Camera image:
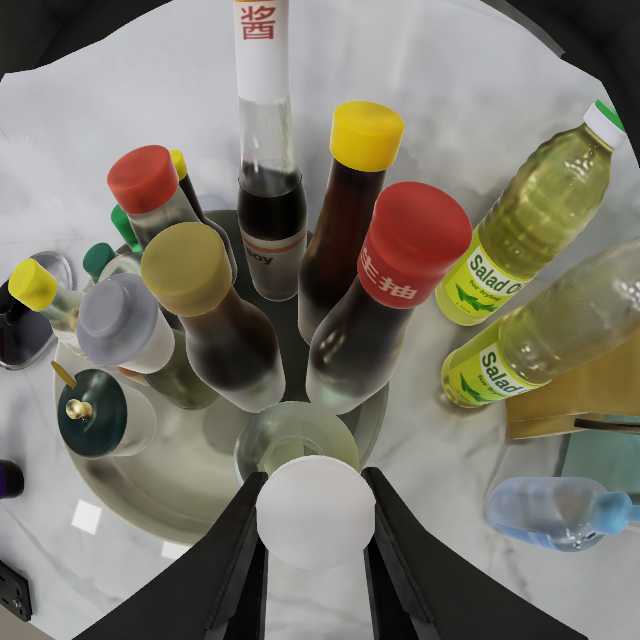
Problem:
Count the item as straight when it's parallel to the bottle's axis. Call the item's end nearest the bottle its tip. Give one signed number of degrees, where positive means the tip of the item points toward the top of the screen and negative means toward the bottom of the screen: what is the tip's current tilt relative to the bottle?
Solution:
4
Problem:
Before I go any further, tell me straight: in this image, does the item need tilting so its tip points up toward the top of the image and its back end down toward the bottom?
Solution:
No
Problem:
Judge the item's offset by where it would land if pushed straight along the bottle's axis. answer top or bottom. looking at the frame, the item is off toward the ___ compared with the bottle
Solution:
bottom
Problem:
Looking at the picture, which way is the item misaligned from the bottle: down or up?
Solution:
Down
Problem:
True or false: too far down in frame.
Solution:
True
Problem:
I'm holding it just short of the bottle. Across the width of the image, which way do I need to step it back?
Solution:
To the left.
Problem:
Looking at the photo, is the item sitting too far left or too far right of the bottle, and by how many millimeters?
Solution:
Too far right, 6.6 mm
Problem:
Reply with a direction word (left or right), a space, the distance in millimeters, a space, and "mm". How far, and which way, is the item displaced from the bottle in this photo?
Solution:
right 6.6 mm
